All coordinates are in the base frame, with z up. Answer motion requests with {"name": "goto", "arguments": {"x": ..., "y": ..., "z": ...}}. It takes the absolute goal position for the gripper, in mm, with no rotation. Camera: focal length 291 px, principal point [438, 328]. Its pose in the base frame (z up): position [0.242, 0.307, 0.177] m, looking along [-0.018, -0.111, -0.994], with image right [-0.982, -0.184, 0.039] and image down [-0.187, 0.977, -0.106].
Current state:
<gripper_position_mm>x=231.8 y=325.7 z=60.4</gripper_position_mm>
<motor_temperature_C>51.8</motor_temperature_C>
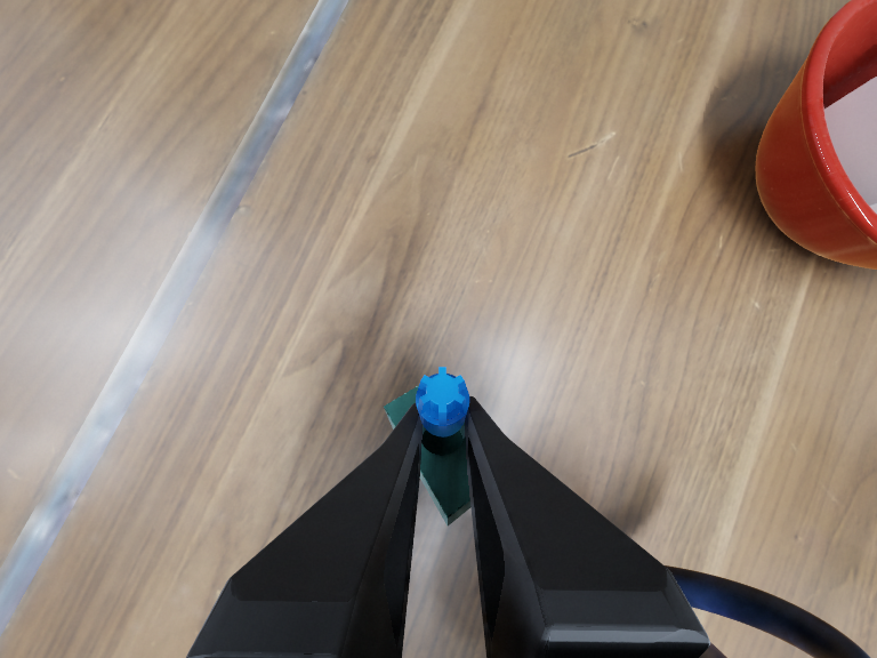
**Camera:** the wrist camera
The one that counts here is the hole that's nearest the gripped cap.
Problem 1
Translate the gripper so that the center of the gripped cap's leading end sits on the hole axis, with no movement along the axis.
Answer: {"name": "goto", "arguments": {"x": 232.0, "y": 328.0, "z": 61.7}}
